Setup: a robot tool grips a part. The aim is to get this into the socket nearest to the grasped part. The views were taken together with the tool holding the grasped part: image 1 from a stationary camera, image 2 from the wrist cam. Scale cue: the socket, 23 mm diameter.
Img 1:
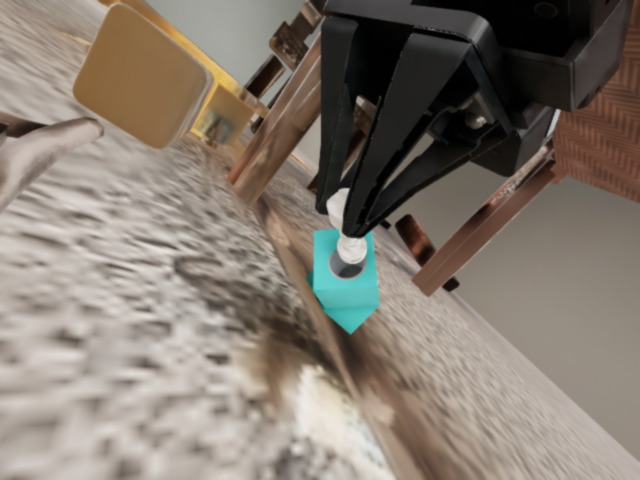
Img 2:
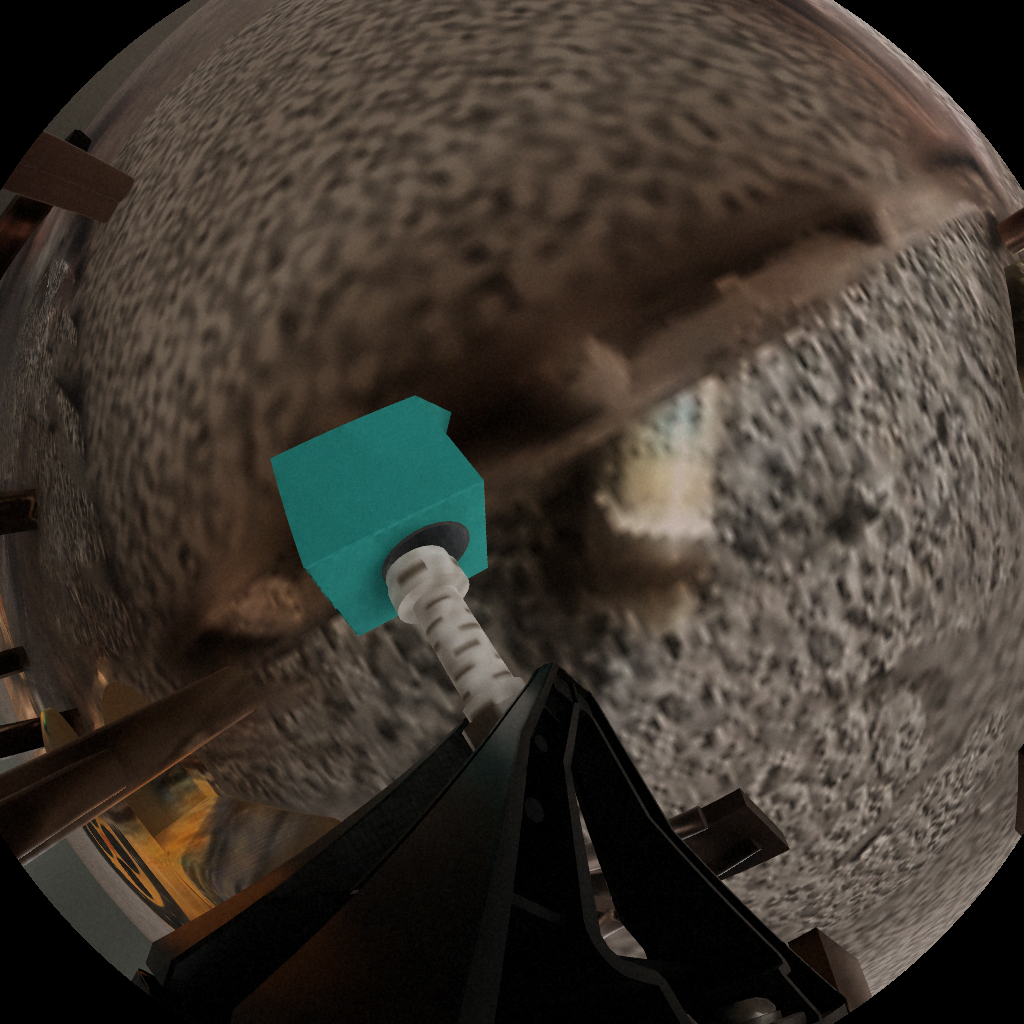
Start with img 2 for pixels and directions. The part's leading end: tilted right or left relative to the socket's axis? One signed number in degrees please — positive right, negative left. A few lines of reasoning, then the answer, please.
Leading end at x=416, y=568
30 mm back along its center line: x=476, y=670
If it were straight, that would be at x=480, y=670
The difference has a component of 2.7 px left
At about 4.64 px/mm, that's 2.7 / 4.64 = 0.6 mm
Its rear end leans asin(0.6 / 30) = 1° that way, so its leading end points right
=> 1
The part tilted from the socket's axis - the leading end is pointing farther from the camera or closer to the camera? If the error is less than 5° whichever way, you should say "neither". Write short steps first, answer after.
If it were straight, the part would be seen about 59° from end-on
It's seen about 57° from end-on
Its rear end leans 59 - 57 = 2° closer to the camera, so its leading end points farther from the camera
=> neither
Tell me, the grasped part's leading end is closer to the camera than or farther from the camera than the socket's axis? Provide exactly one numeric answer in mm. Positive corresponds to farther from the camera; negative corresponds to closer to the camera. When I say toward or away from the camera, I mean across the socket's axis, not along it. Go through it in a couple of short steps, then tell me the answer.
Img 2: leading end at x=416, y=568, socket at x=427, y=556
Img 1: leading end at x=352, y=252, socket at x=347, y=262
Let g be the gap along the axis, d the offset away from img 2's camera, and s the offset to the right in img 2
s ≈ -3.8 mm
In img 2 it looks 1.1 mm out along the axis: 0.86 g + 0.52 d + 0.01 s = 1.1
In img 1 it looks 5.4 mm across the axis (right is positive): -0.99 d - 0.1 s = 5.4
Solving: g = 4.4 mm, d = -5.1 mm
=> -5.1
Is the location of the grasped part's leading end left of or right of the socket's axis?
Left
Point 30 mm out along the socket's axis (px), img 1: x=340, y=239
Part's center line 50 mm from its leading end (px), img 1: x=345, y=205
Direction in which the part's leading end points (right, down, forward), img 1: [0.17, 0.52, 0.84]
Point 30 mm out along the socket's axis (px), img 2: x=487, y=651
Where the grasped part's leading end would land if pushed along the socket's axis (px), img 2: x=409, y=555
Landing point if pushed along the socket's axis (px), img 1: x=353, y=255
